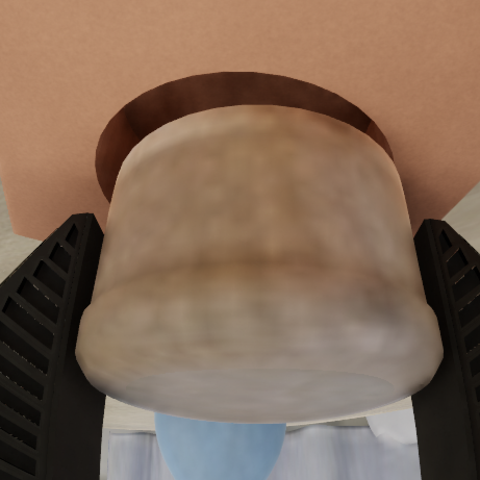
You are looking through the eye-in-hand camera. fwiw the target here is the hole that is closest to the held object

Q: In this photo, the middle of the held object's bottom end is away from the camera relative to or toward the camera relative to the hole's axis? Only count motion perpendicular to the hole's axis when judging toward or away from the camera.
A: away

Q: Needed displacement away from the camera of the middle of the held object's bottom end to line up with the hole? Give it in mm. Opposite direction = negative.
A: -3.7

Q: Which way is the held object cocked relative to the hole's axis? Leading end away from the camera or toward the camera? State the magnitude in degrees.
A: away, 1°

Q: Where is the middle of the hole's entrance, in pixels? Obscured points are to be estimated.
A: (243, 190)

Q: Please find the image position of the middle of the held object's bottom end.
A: (258, 208)

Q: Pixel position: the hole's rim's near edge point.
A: (245, 71)

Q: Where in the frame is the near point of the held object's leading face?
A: (264, 100)

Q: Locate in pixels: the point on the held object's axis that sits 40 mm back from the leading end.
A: (259, 383)

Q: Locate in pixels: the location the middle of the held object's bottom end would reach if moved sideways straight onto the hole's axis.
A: (243, 198)

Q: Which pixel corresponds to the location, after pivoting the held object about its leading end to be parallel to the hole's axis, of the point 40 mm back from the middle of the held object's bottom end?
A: (258, 384)

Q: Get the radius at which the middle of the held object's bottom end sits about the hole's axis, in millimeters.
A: 5.1 mm
